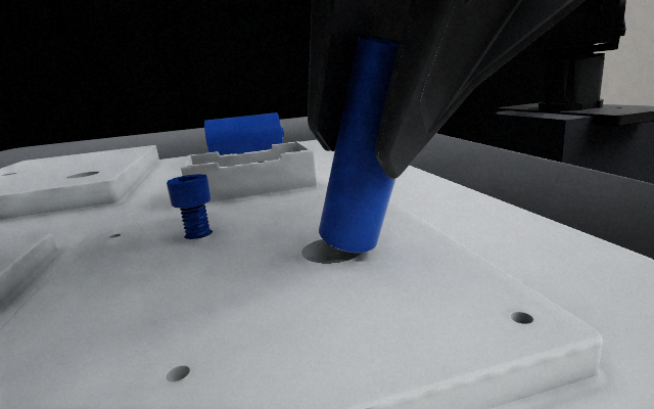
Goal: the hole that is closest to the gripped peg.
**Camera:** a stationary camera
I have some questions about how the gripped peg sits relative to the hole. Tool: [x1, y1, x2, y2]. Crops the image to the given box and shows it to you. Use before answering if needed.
[130, 0, 510, 380]
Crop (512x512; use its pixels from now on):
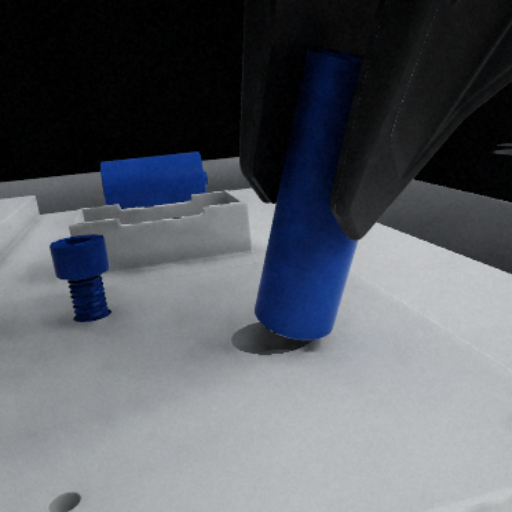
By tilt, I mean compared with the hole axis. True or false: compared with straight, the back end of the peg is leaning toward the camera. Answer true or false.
true
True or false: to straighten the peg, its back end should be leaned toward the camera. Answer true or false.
false
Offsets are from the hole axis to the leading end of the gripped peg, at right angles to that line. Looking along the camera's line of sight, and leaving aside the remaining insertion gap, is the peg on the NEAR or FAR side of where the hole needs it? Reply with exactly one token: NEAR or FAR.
NEAR
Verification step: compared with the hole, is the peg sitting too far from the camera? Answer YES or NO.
NO
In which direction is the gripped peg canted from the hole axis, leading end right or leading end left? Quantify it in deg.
16° left
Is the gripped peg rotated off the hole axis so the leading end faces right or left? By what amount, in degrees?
16° left
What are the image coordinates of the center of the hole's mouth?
x=272, y=335
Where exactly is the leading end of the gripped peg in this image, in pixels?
x=293, y=318
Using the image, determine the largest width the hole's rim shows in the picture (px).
83
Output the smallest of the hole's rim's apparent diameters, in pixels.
34
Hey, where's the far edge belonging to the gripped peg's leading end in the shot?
x=292, y=298
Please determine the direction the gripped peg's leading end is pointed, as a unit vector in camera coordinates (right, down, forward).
[-0.18, 0.88, 0.44]
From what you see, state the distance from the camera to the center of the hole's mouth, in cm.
10.9 cm
